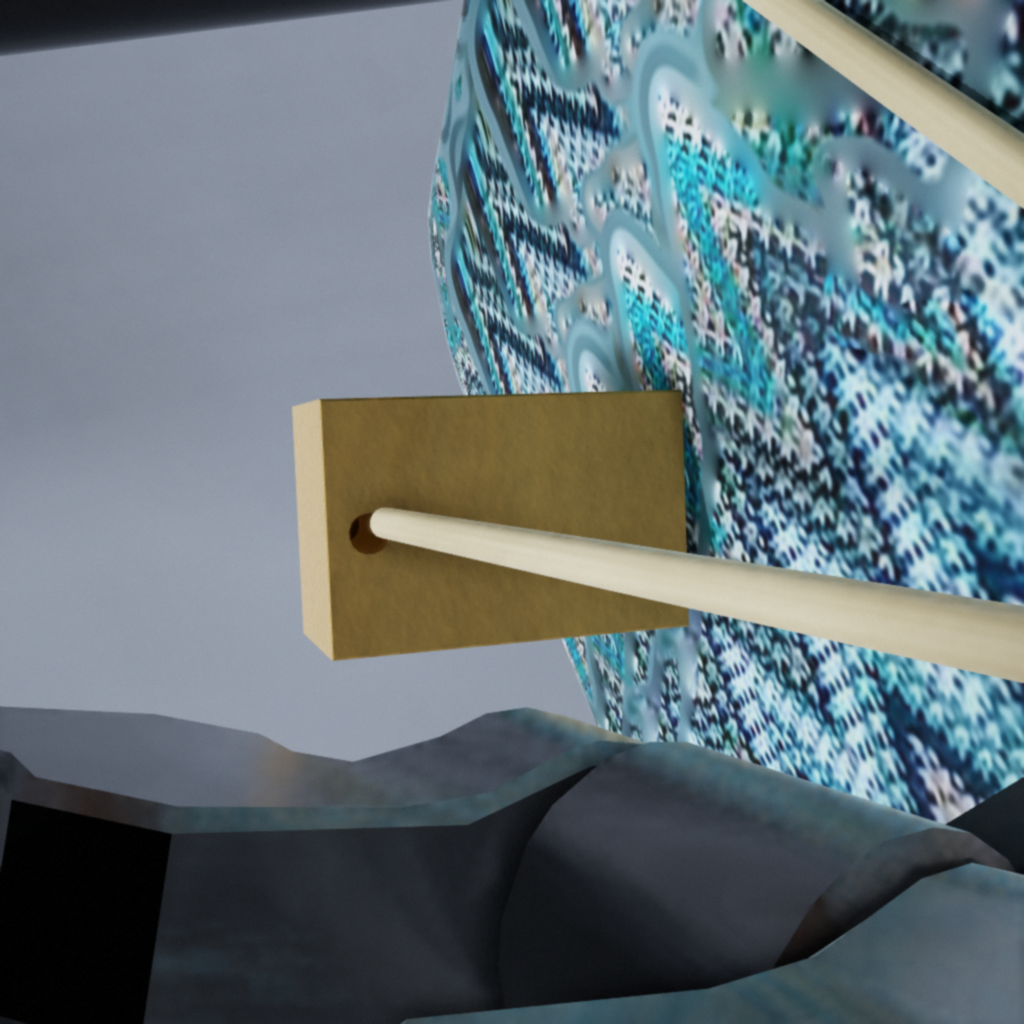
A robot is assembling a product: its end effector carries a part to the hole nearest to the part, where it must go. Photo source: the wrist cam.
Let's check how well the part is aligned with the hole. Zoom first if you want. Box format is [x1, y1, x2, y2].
[330, 460, 470, 600]
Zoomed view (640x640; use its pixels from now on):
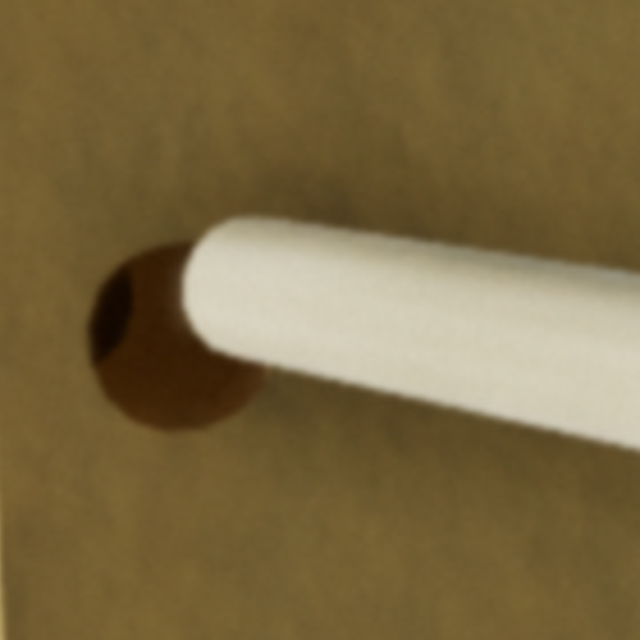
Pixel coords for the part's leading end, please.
(238, 285)
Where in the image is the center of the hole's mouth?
(181, 337)
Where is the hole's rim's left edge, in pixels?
(86, 339)
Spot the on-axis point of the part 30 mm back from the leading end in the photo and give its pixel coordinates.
(558, 346)
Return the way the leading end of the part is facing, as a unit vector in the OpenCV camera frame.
[-0.50, -0.07, 0.86]
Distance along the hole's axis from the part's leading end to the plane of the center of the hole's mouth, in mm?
Can't tell exactly from nearly end-on: about 0 to 25 mm. A side view would settle it.
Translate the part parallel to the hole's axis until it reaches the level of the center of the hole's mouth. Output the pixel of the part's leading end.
(192, 273)
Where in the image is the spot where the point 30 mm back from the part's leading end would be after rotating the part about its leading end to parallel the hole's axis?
(410, 328)
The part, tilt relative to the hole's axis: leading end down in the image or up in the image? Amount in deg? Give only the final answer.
Up, 2°
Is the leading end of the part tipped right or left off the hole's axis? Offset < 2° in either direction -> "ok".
Left
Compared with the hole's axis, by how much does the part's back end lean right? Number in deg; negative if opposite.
11
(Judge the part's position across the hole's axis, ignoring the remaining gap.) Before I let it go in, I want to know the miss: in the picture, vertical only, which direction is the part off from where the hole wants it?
Up
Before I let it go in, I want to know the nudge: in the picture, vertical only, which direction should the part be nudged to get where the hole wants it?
Down
